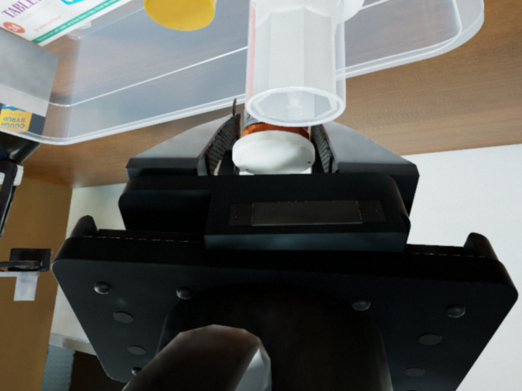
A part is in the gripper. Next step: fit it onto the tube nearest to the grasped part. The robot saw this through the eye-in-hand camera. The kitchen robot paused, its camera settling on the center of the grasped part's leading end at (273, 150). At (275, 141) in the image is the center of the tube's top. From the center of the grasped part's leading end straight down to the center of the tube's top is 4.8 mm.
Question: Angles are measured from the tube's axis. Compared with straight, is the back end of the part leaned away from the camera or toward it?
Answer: Toward the camera
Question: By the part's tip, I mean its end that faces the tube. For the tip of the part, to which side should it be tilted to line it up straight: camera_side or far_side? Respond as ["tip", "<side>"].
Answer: ["tip", "camera_side"]
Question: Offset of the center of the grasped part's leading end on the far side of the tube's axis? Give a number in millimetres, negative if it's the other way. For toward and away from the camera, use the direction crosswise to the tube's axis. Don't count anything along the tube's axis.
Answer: -2
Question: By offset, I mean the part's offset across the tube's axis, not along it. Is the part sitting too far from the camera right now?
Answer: No
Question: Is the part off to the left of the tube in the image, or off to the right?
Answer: It's off to the left.
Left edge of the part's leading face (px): (232, 149)
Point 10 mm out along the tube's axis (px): (274, 163)
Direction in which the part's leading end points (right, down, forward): [0.05, -0.87, 0.49]
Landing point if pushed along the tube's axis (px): (273, 139)
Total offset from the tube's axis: 2 mm
